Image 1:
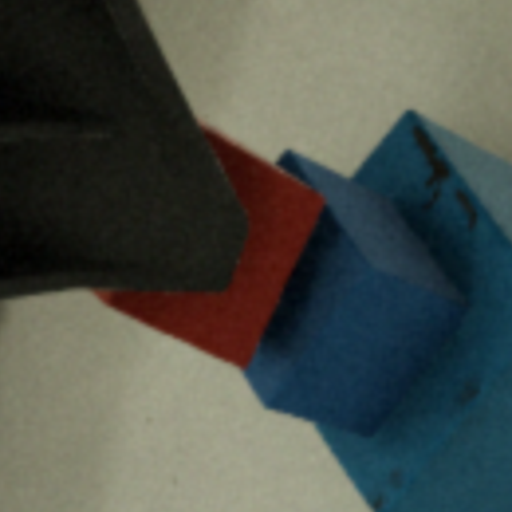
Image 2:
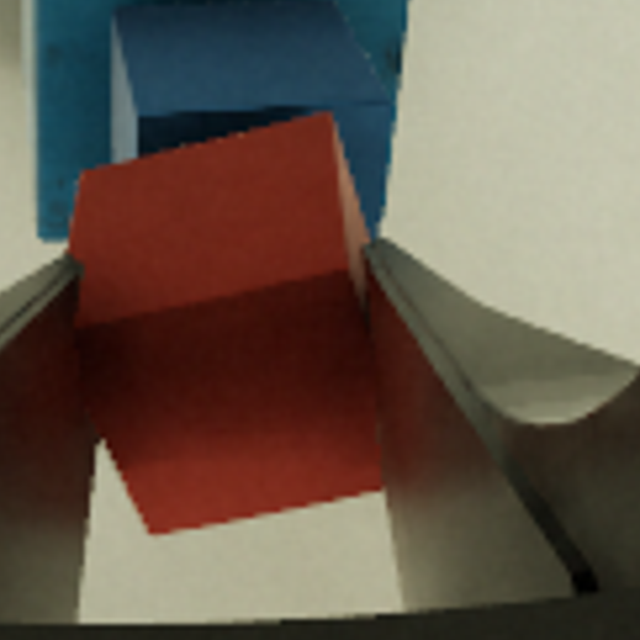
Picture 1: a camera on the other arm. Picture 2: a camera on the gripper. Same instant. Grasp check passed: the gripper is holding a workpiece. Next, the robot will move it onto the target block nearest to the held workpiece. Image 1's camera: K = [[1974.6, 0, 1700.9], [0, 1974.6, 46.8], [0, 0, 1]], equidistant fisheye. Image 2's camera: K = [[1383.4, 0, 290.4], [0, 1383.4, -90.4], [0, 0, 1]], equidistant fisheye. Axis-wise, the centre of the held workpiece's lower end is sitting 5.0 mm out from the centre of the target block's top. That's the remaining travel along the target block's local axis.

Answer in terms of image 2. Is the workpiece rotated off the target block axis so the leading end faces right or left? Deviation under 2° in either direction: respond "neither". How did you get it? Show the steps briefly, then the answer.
Leading end at x=240, y=245
20 mm back along its center line: x=240, y=358
If it were straight, that would be at x=275, y=355
The difference has a component of 33.6 px left
At about 9.93 px/mm, that's 33.6 / 9.93 = 3.4 mm
Its tail end leans asin(3.4 / 20) = 10° that way, so its leading end points right
So: right
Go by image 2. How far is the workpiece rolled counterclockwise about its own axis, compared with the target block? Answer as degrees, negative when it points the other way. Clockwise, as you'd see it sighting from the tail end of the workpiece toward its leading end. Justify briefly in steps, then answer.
Across its leading end, its midline runs from x=121, y=272 to x=363, y=216
Matched to the target block, that would run from x=114, y=240 to x=366, y=248
So it's rolled about 18° counterclockwise
So: +18
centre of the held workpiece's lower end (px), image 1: x=242, y=253
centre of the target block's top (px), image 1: x=272, y=275
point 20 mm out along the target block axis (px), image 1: x=190, y=241
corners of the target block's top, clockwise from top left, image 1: x=286, y=145, x=371, y=267, x=262, y=410, x=181, y=282
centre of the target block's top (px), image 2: x=262, y=218
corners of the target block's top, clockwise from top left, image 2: x=135, y=113, x=395, y=99, x=374, y=308, x=135, y=327
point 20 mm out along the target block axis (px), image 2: x=297, y=321
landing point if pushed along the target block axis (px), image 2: x=233, y=221
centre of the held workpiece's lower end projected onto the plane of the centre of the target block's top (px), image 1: x=262, y=262
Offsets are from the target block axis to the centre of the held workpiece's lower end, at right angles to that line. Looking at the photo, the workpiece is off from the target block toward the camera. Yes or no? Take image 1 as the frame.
No
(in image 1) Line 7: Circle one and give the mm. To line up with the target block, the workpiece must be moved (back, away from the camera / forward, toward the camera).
Forward, toward the camera, 3.1 mm
